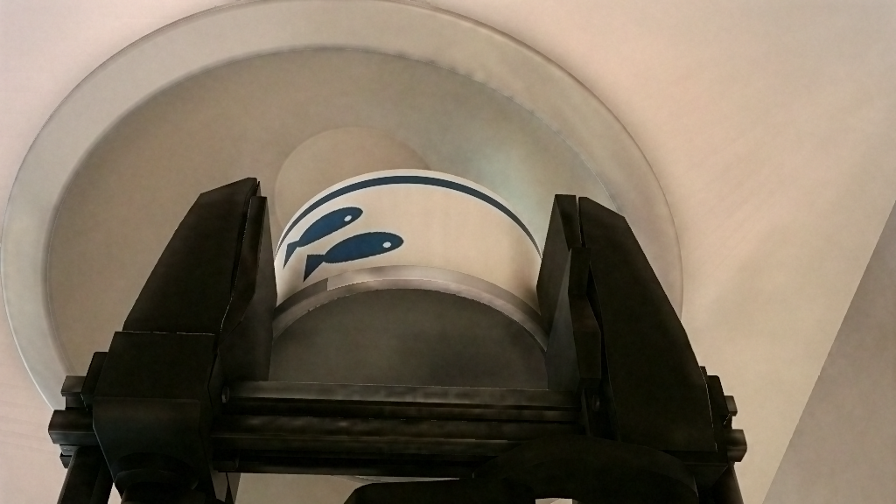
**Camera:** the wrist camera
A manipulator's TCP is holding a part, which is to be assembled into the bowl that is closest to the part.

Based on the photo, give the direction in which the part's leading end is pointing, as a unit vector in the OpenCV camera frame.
[-0.01, -0.69, 0.72]
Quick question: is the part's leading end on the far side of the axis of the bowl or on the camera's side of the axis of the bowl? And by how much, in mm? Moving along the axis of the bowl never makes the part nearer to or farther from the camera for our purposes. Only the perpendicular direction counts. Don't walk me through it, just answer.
22 mm to the camera's side
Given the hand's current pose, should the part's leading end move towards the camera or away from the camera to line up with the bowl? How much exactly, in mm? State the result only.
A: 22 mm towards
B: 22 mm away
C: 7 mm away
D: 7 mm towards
B
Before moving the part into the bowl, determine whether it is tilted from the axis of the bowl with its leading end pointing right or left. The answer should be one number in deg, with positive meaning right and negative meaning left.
-1
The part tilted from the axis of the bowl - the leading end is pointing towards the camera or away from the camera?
Towards
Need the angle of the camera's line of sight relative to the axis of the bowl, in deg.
37
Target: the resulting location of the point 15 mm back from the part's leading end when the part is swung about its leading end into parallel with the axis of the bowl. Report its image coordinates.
(408, 319)
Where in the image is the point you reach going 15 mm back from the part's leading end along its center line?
(408, 330)
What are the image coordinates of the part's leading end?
(409, 279)
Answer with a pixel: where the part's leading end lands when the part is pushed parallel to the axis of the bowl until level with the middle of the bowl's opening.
(410, 259)
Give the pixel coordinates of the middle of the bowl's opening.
(347, 332)
